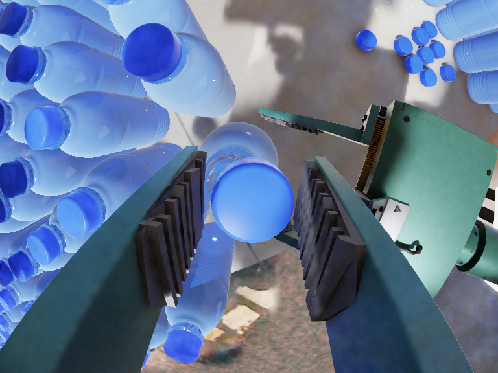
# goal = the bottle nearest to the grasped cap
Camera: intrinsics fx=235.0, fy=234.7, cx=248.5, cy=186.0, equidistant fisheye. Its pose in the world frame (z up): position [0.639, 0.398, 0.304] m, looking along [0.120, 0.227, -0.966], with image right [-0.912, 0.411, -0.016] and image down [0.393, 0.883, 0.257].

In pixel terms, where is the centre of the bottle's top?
(229, 185)
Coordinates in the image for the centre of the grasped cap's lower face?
(251, 195)
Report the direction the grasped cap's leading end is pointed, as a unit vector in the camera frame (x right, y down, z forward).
[-0.05, -0.21, 0.98]
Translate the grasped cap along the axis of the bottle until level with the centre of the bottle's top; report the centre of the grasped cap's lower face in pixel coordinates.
(251, 184)
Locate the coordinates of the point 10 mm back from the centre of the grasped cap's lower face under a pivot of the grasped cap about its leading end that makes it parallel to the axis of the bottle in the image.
(250, 204)
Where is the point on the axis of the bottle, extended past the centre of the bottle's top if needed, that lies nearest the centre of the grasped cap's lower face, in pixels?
(225, 196)
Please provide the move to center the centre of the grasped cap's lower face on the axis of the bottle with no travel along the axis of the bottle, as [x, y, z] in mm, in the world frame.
[9.2, -3.7, 0.0]
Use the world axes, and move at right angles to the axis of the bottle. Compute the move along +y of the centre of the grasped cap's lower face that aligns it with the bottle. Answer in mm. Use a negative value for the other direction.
-3.7
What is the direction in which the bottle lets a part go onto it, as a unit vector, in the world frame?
[0.00, 0.00, -1.00]
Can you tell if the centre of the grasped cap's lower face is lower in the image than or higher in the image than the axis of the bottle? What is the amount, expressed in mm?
0.4 mm higher
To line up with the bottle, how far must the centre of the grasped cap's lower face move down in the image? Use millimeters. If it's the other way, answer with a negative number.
+0.4
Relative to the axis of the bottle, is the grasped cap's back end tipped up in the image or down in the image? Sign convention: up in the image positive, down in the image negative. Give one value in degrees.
+3
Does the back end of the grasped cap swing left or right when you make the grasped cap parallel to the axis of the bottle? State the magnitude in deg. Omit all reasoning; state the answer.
4° left
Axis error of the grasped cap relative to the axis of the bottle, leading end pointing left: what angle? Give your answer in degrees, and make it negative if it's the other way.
+4
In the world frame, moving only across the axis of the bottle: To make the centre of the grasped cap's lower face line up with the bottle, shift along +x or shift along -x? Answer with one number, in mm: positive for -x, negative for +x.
-9.2
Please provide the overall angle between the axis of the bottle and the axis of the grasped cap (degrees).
5
